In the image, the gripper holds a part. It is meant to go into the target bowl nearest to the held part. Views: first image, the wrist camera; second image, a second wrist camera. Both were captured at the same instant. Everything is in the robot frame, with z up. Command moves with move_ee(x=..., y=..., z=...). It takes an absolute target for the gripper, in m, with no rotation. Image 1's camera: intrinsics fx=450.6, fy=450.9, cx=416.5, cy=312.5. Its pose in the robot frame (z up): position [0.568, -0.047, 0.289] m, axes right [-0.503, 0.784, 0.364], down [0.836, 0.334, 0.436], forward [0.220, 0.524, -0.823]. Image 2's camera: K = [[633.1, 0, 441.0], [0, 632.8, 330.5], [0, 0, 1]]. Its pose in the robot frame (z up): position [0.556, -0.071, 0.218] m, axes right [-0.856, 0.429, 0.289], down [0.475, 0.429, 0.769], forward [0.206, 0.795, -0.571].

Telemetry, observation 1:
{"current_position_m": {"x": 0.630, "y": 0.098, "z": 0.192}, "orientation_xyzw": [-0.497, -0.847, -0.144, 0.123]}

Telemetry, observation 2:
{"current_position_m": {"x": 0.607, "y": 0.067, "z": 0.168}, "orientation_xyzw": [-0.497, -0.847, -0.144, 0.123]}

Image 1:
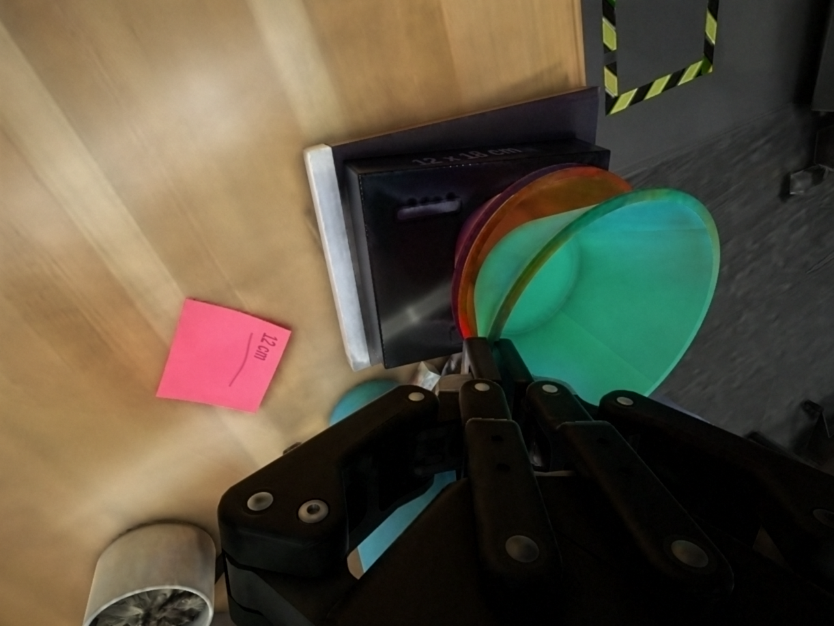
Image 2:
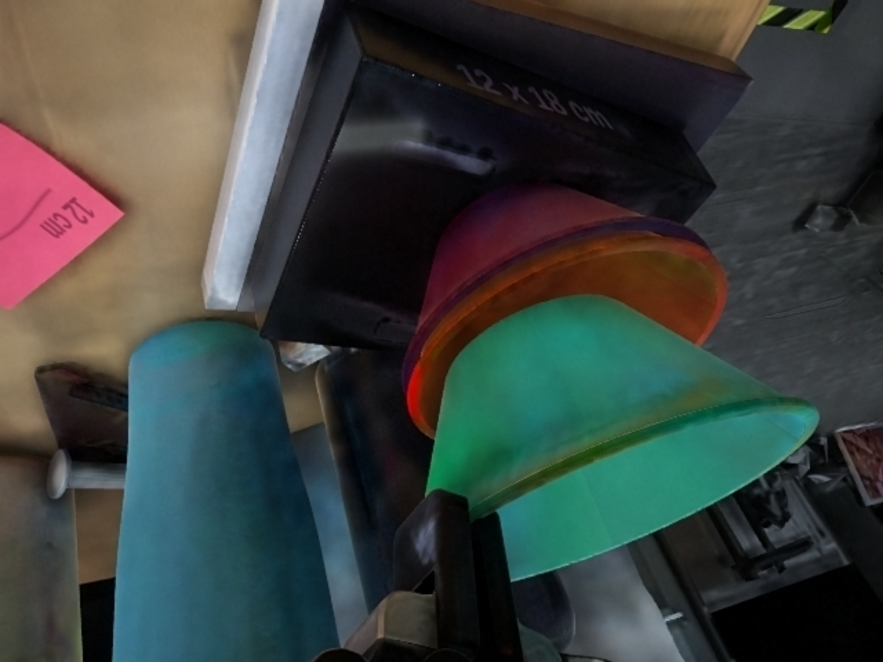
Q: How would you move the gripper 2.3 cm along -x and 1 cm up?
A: move_ee(x=0.584, y=0.067, z=0.178)
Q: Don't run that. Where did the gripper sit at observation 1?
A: {"x": 0.630, "y": 0.098, "z": 0.192}
